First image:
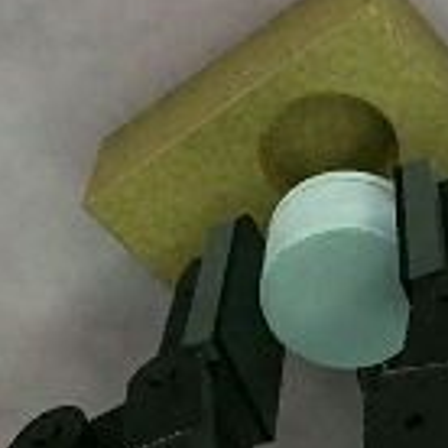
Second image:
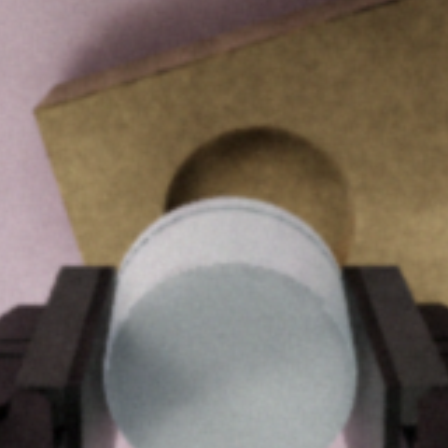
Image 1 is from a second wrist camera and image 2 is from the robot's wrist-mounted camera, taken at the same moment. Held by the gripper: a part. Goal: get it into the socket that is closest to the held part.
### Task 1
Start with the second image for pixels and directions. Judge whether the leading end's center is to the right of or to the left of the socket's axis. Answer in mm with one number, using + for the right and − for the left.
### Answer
-4.8

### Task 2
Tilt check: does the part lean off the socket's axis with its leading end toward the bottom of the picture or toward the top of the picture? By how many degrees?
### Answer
Up, 8°

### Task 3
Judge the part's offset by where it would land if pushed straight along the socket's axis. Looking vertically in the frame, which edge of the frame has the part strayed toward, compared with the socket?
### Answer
The bottom edge
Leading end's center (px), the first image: (347, 242)
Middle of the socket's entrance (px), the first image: (328, 153)
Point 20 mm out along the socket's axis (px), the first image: (327, 208)
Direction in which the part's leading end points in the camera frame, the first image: [0.07, -0.33, 0.94]
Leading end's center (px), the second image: (229, 305)
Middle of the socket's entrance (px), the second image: (258, 222)
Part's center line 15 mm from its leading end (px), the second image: (230, 363)
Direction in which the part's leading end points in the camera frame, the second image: [0.01, -0.24, 0.97]
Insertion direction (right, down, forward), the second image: [0.01, -0.11, 0.99]
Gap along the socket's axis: 35.3 mm
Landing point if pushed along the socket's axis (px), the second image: (228, 232)
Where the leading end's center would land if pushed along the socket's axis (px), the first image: (346, 140)

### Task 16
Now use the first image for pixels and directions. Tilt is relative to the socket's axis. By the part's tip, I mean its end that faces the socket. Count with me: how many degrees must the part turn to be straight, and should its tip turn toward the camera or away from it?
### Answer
7 degrees, toward the camera.

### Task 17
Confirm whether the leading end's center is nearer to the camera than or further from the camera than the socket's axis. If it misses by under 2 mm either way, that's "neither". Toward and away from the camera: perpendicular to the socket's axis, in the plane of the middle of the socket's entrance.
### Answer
Nearer

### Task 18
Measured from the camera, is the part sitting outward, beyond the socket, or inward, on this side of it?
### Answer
Inward
